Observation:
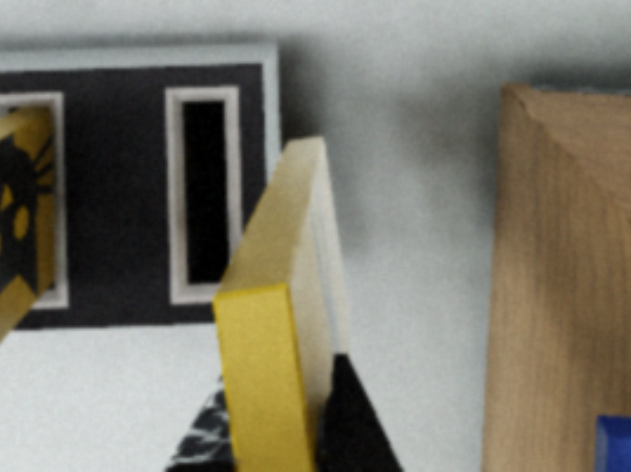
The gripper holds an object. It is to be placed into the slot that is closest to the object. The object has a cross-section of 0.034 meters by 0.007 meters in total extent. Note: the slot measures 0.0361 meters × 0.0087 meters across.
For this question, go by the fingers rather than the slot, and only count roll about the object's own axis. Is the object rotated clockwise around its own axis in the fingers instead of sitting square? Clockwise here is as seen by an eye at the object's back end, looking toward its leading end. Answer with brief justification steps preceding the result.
Across its leading end, its midline runs from (299, 232) to (336, 226)
Square in the fingers, that would run from (299, 230) to (337, 229)
So it's rolled about 7° counterclockwise
=> No
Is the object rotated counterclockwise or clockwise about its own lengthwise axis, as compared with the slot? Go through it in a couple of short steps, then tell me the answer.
Across its leading end, its midline runs from (299, 232) to (336, 226)
Matched to the slot, that would run from (299, 230) to (337, 229)
So it's rolled about 7° counterclockwise
=> Counterclockwise
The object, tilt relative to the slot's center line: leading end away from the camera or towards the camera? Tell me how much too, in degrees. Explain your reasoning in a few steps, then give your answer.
Leading end at (318, 229)
50 mm back along its center line: (303, 322)
If it were straight, that would be at (302, 354)
The difference has a component of 30.2 px towards the camera
At about 7.58 px/mm, that's 30.2 / 7.58 = 4.0 mm
Its back end leans asin(4.0 / 50) = 5° that way, so its leading end points away from the camera
=> Away, 5°
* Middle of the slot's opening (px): (204, 194)
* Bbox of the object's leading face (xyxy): [286, 135, 350, 326]
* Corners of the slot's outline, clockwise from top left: (174, 97), (229, 96), (234, 292), (180, 293)
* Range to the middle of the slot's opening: 18.9 cm
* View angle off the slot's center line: 19°
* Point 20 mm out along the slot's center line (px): (185, 228)
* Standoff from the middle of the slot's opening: 5.9 mm
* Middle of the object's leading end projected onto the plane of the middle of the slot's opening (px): (319, 219)
